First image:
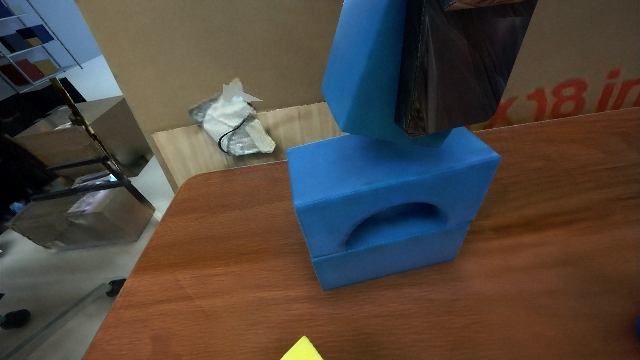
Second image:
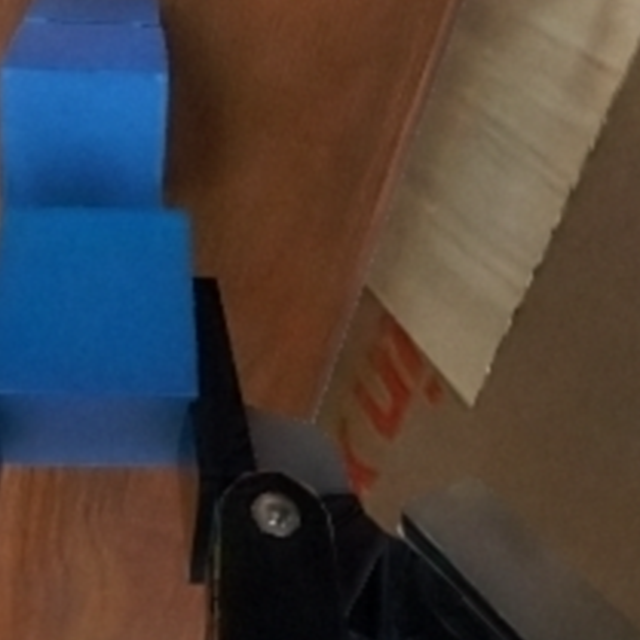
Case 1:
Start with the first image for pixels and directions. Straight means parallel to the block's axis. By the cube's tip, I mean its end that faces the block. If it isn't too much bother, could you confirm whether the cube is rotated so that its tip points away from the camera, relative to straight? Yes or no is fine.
No

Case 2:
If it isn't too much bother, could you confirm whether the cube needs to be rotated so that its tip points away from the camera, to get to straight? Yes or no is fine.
Yes

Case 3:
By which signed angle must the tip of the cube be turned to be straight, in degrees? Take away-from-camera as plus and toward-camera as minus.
+11°

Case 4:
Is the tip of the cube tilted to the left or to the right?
The tip is tilted to the left.

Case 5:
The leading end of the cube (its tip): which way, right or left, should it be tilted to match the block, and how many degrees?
Right, 23°

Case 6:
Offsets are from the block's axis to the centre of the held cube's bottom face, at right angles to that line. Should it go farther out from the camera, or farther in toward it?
Farther in toward the camera, 2.7 mm.

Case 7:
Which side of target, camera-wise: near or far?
Far.

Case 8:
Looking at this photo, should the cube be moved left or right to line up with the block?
It should be moved right.

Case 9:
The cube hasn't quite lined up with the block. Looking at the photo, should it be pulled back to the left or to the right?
It should be pulled back to the right.

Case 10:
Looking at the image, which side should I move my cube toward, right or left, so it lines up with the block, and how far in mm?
Right, 1.7 mm
